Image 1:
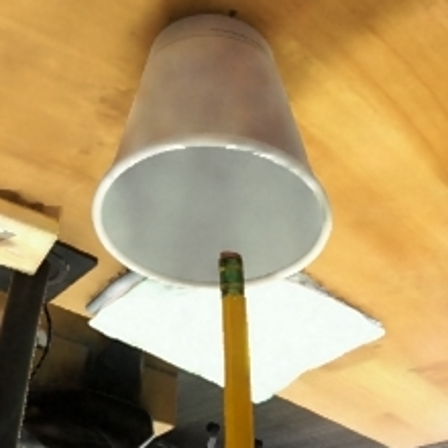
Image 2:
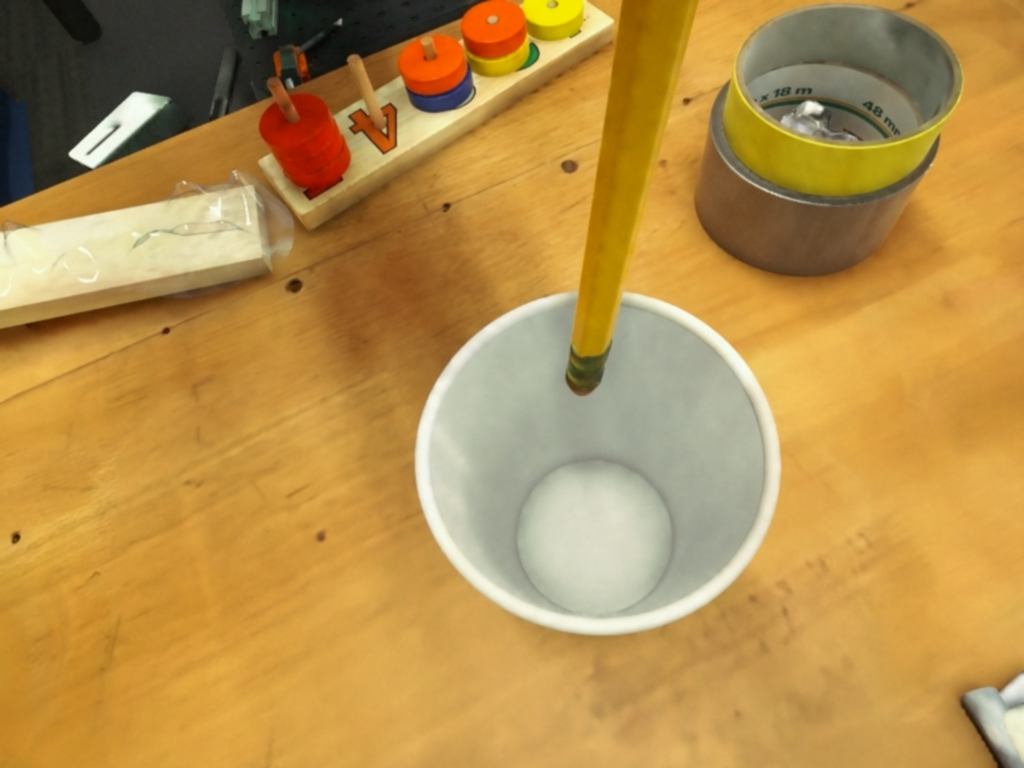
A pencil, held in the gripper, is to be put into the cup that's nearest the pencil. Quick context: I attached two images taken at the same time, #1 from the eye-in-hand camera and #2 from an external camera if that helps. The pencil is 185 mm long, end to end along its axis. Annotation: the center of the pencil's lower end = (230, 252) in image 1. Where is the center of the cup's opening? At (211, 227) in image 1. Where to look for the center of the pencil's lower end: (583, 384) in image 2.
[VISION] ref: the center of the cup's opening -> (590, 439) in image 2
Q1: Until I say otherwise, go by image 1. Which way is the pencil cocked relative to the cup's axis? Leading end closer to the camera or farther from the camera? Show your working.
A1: Leading end at (230, 252)
50 mm back along its center line: (237, 388)
If it were straight, that would be at (227, 382)
The difference has a component of 6.2 px farther from the camera
At about 1.26 px/mm, that's 6.2 / 1.26 = 4.9 mm
Its tail end leans asin(4.9 / 50) = 6° that way, so its leading end points closer to the camera
Final answer: closer

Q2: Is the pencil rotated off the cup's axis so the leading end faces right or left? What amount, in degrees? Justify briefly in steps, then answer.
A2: Leading end at (230, 252)
50 mm back along its center line: (237, 388)
If it were straight, that would be at (227, 382)
The difference has a component of 10.7 px right
At about 3.17 px/mm, that's 10.7 / 3.17 = 3.4 mm
Its tail end leans asin(3.4 / 50) = 4° that way, so its leading end points left
Final answer: 4° left

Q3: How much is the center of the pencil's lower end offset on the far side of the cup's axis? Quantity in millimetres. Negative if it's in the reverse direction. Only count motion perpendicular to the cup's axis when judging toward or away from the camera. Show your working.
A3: Image 1: leading end at (230, 252), cup at (211, 227)
Image 2: leading end at (583, 384), cup at (590, 439)
Let g be the gap along the axis, d the offset away from image 1's camera, and s the offset to the right in image 1
s ≈ 6.8 mm
In image 1 it looks 8.4 mm out along the axis: 0.78 g + 0.63 d - 0.01 s = 8.4
In image 2 it looks -1.4 mm across the axis (right is positive): 0.93 d + 0.38 s = -1.4
Solving: g = 14.3 mm, d = -4.3 mm
Final answer: -4.3
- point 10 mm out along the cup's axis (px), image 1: (210, 248)
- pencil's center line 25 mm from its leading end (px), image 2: (595, 325)
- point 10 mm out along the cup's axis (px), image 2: (590, 423)
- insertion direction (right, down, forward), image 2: [0.12, 0.44, 0.89]
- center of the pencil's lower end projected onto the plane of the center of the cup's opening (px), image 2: (584, 409)
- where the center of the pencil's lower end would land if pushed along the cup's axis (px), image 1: (230, 221)

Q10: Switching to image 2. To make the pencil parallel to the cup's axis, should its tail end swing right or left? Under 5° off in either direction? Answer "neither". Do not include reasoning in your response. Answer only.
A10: left

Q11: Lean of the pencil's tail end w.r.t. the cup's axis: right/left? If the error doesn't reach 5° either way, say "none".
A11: right

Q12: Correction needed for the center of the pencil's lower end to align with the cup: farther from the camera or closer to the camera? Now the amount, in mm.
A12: 8.0 mm closer

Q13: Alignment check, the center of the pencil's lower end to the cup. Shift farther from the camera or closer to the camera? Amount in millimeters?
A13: 8.0 mm closer

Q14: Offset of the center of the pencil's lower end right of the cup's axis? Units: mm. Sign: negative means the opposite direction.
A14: -1.3

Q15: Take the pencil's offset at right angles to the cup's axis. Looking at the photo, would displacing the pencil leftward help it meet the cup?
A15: No
